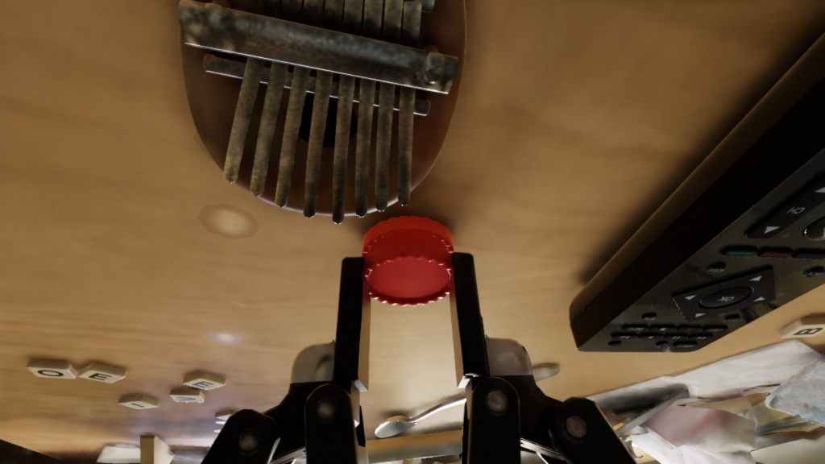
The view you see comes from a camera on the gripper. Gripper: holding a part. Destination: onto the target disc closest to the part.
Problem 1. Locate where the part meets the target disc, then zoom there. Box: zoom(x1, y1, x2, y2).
zoom(330, 170, 510, 350)
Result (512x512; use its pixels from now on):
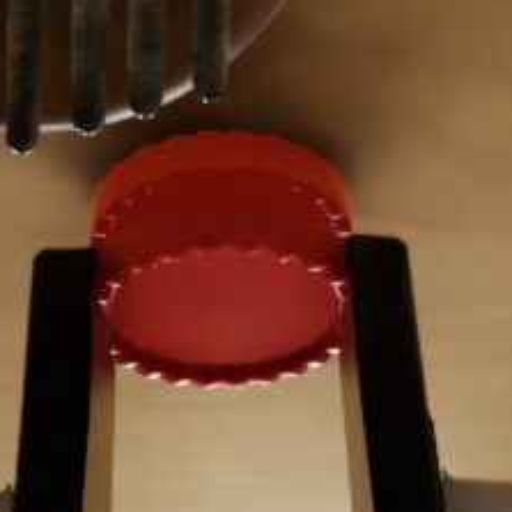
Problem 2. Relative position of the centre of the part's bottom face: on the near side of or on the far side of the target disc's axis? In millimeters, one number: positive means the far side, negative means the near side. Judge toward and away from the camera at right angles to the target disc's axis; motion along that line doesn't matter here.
0.3
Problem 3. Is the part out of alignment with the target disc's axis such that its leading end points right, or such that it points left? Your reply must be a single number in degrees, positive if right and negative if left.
1
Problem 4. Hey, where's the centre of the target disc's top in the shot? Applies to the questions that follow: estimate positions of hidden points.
(221, 249)
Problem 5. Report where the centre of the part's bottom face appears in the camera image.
(223, 280)
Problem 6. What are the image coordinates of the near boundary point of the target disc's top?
(218, 169)
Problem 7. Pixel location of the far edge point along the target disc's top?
(224, 316)
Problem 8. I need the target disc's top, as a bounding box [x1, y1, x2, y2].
[89, 169, 352, 316]
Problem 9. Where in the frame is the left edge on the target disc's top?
(89, 254)
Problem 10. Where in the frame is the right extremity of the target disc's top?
(353, 244)
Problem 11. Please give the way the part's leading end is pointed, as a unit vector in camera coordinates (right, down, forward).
[-0.02, -0.79, 0.62]
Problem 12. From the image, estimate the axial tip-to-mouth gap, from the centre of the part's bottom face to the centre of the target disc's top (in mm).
4.2 mm
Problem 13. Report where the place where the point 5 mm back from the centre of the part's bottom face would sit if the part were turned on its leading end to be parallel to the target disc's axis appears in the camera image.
(224, 317)
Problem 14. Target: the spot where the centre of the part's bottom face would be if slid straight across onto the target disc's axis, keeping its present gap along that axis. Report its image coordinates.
(223, 279)
